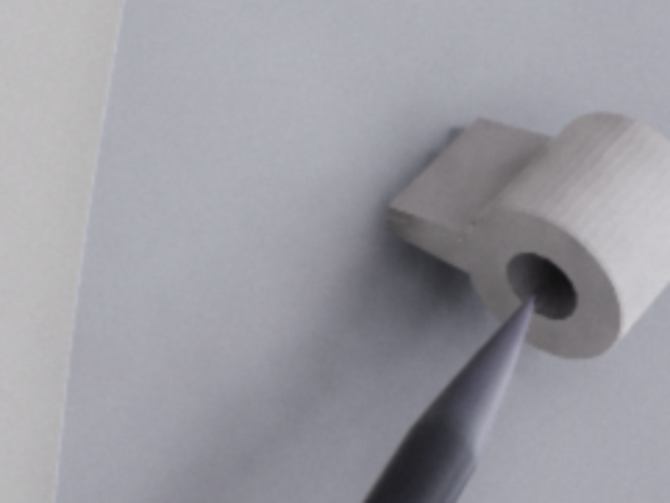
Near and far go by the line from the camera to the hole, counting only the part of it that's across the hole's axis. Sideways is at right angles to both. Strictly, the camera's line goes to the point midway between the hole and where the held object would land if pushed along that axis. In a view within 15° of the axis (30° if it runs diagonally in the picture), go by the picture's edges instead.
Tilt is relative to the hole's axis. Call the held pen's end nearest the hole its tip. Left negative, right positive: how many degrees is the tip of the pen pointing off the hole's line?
-9°
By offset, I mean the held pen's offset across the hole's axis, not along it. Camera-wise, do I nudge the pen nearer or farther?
nearer
